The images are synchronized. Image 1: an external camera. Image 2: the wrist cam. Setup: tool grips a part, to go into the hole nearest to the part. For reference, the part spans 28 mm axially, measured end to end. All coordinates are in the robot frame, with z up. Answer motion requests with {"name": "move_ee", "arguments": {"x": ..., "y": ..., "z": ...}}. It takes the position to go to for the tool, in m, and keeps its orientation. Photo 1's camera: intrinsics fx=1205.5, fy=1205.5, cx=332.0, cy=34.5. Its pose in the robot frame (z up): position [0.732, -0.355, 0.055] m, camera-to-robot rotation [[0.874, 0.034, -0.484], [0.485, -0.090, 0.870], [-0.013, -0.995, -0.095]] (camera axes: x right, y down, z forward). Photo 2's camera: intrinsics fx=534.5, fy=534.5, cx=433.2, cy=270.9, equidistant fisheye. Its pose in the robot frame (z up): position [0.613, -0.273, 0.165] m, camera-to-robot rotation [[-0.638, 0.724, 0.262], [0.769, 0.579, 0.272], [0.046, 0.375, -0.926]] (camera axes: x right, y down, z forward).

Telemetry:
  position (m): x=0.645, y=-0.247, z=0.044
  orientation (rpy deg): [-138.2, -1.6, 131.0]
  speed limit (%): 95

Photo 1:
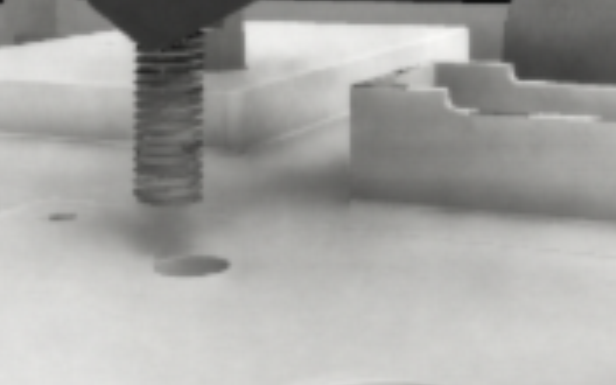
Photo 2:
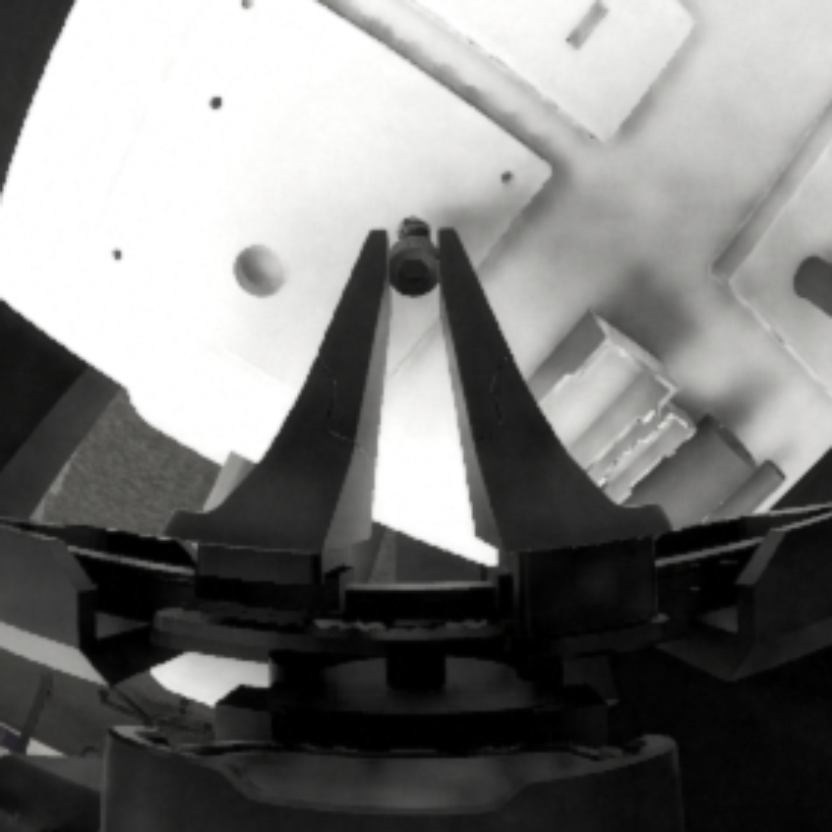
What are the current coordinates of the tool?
x=0.645, y=-0.247, z=0.044

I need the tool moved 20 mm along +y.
{"name": "move_ee", "arguments": {"x": 0.645, "y": -0.227, "z": 0.044}}
